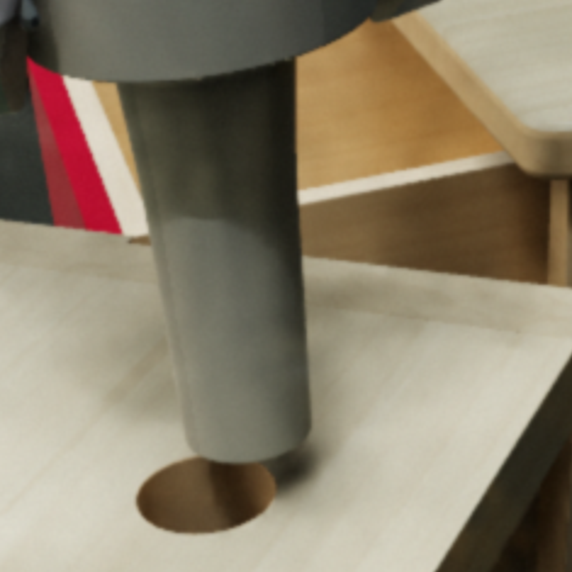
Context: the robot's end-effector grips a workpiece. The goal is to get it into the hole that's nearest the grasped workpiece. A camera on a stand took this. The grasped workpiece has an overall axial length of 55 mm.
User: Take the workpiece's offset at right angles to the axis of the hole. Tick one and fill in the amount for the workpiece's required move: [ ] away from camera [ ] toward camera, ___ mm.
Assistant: Toward camera, 3 mm

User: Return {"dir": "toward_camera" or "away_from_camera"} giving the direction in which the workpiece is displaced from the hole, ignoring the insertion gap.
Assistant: {"dir": "away_from_camera"}

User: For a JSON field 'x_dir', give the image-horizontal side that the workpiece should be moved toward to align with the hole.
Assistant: left

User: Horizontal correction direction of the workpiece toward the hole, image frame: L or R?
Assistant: L

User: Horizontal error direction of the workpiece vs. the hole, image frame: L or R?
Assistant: R
